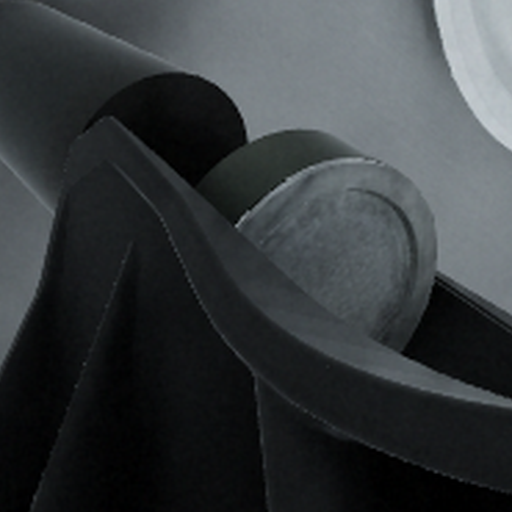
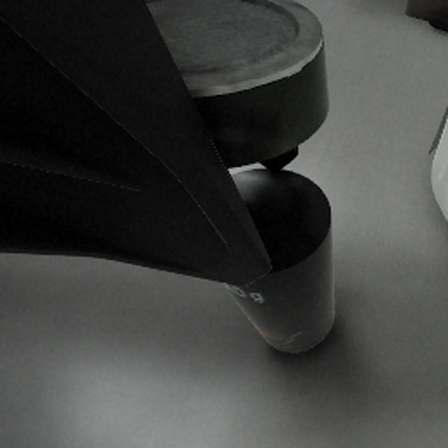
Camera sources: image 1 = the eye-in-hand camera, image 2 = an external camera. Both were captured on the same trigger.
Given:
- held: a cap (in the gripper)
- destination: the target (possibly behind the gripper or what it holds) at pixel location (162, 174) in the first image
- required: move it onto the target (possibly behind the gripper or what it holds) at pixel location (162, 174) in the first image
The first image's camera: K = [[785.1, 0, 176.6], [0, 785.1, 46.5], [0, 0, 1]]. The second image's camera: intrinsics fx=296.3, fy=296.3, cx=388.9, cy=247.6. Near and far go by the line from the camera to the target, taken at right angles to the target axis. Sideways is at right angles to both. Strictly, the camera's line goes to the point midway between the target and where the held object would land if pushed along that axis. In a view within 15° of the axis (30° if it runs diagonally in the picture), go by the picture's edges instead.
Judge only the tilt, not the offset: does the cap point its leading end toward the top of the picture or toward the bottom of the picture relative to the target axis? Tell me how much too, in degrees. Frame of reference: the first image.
Up, 4°

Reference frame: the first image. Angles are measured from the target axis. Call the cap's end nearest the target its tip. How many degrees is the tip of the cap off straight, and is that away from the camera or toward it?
2°, away from the camera

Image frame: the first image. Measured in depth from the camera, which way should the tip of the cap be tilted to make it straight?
Toward the camera

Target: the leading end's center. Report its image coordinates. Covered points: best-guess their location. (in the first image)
(277, 253)

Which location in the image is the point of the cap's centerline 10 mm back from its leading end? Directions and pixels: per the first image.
(316, 286)

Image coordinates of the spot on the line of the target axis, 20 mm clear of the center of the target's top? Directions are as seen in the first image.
(219, 214)

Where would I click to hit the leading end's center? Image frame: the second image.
(225, 101)

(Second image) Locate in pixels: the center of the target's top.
(263, 215)

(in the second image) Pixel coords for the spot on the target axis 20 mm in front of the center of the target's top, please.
(245, 164)

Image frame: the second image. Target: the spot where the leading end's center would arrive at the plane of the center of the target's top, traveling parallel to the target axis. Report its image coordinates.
(264, 215)

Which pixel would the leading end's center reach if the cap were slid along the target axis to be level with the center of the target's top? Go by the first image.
(163, 172)
